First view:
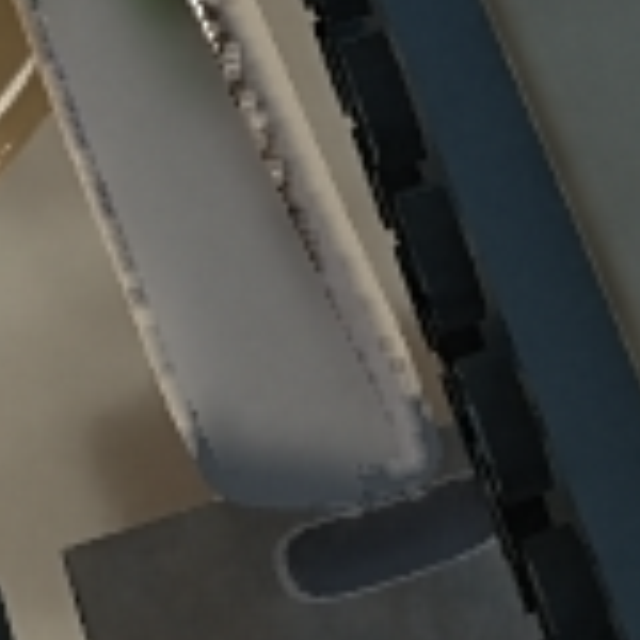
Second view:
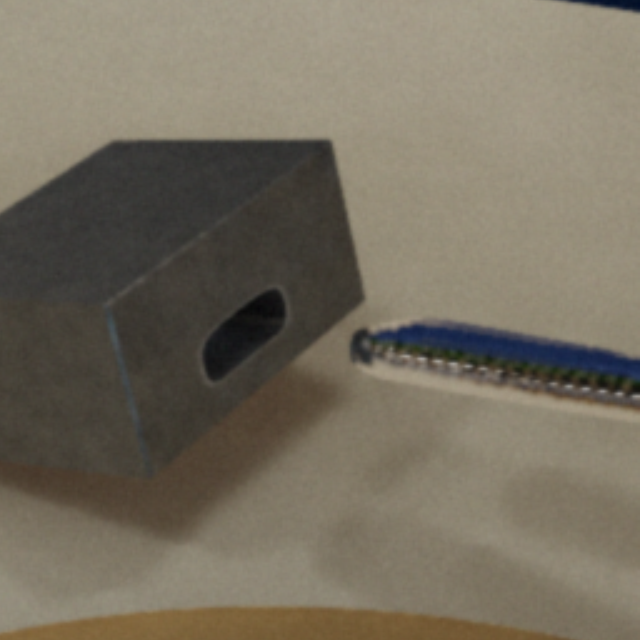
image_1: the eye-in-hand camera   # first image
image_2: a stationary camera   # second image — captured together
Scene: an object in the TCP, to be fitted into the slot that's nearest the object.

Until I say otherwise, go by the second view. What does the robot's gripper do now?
Tilt the object's rear end 6° up in the image and 4° towards the camera, pivoting on its leading end. Move the object 3.9 mm towards the camera. Then slide it straight in.
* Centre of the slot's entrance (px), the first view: (394, 538)
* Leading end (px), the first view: (335, 491)
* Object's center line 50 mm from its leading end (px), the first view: (209, 192)
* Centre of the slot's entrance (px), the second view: (245, 332)
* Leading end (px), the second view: (363, 338)
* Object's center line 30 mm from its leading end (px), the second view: (568, 376)
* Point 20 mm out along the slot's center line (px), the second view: (366, 340)
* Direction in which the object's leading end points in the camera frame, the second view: [-0.78, -0.16, 0.60]
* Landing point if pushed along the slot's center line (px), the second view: (261, 331)
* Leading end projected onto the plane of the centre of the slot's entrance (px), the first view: (352, 535)
